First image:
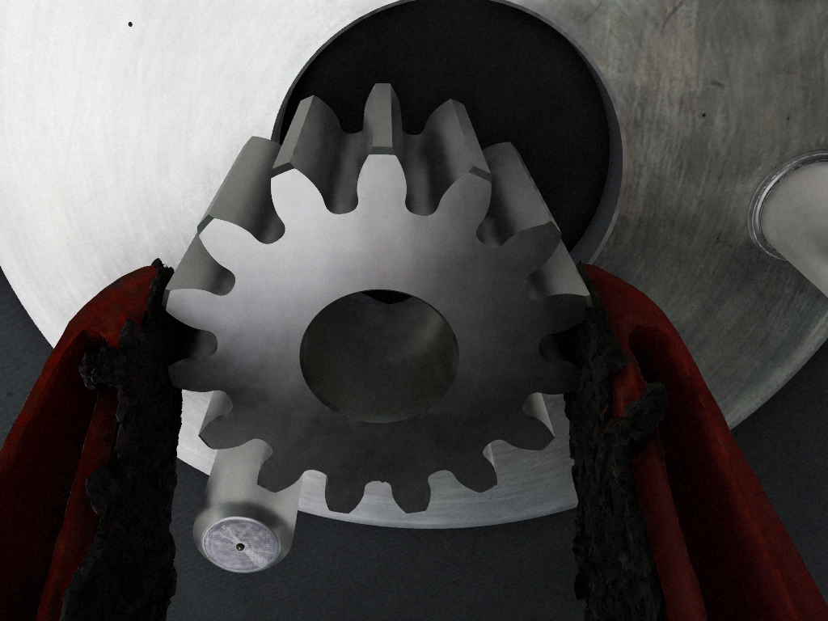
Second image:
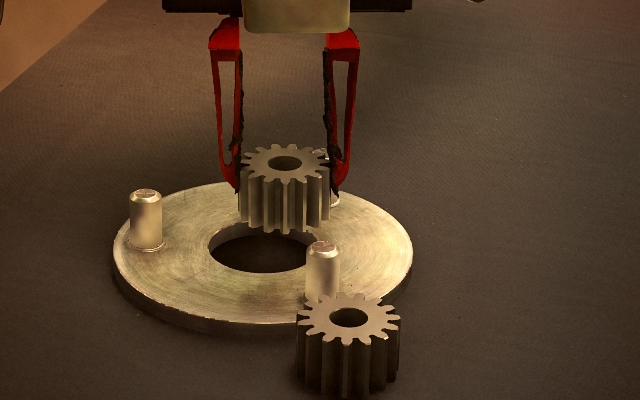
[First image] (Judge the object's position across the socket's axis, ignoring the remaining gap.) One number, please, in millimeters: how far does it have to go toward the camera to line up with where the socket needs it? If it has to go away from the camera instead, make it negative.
+2.7 mm
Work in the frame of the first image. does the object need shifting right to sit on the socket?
yes
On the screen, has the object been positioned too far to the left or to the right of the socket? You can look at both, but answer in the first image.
It has been positioned too far to the left.
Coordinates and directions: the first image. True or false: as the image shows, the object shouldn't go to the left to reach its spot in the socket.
True
